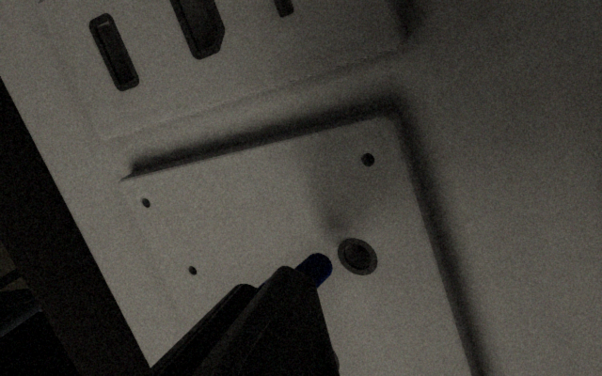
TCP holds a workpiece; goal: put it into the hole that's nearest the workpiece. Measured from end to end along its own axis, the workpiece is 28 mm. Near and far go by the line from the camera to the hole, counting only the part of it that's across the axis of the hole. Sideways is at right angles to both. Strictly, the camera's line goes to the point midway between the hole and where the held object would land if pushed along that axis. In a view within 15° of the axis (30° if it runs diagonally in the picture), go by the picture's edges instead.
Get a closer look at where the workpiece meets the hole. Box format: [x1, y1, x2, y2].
[270, 220, 390, 340]
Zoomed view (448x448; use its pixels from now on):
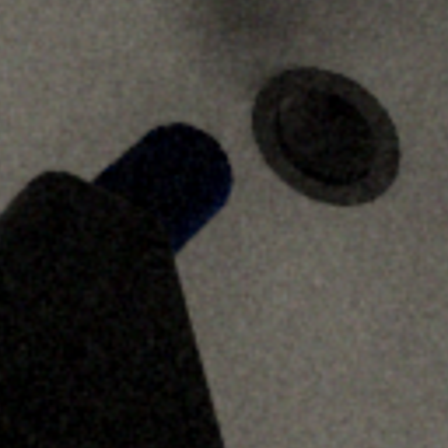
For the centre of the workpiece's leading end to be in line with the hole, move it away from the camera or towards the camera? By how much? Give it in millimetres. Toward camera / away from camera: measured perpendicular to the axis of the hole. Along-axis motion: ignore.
towards, 3.9 mm
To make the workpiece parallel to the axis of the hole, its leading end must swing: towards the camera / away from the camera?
towards
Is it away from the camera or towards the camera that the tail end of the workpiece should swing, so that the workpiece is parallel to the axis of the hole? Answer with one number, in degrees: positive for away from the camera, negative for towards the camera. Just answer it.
12
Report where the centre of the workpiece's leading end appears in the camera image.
(184,170)
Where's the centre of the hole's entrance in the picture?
(324,138)
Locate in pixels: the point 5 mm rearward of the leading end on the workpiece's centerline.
(159,193)
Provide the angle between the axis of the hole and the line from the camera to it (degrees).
39°
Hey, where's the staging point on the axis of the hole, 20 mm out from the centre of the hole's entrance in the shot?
(221,280)
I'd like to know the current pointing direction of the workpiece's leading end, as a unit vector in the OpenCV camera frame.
[0.41, -0.22, 0.89]
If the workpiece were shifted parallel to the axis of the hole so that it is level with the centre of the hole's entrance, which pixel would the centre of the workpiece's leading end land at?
(231,113)
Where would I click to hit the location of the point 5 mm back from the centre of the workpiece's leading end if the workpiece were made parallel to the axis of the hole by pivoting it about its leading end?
(156,204)
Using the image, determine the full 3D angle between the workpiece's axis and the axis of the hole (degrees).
12°
